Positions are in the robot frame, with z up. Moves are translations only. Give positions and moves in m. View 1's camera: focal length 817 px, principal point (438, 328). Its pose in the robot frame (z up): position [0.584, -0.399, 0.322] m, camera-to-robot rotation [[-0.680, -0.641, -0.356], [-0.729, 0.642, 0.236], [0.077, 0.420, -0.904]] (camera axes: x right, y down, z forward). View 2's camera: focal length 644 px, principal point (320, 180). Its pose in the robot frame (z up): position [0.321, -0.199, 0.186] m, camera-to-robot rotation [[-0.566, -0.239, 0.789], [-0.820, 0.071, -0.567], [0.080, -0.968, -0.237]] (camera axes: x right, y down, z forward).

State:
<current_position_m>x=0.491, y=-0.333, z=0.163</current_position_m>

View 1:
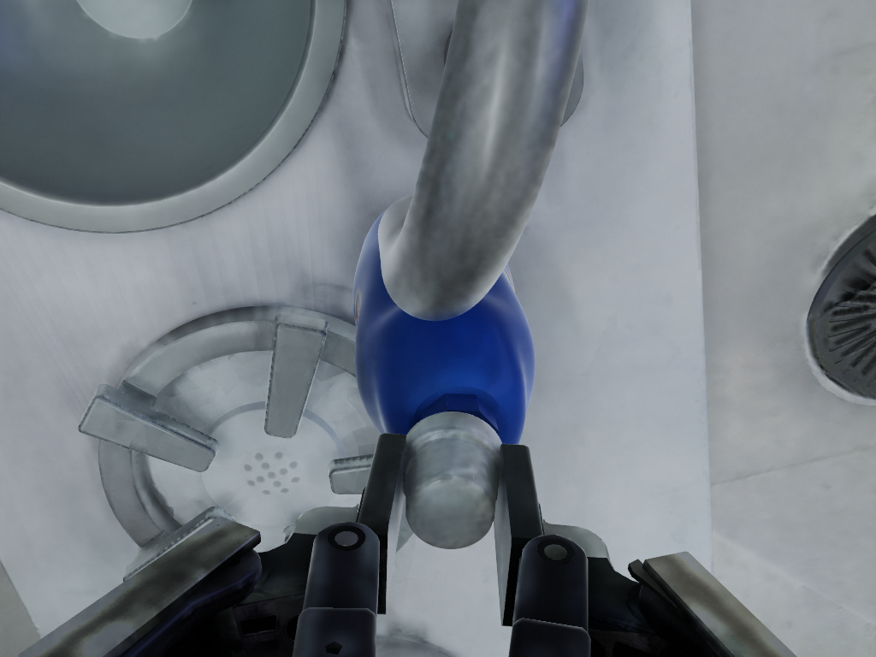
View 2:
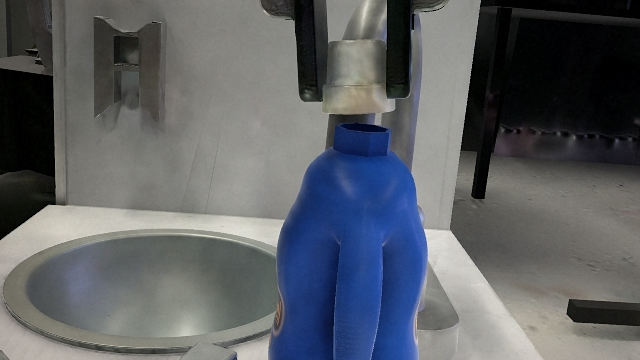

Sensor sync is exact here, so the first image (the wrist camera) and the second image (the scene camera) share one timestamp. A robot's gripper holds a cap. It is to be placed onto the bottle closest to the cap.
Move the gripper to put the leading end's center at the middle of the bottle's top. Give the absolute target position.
x=0.489, y=-0.335, z=0.158
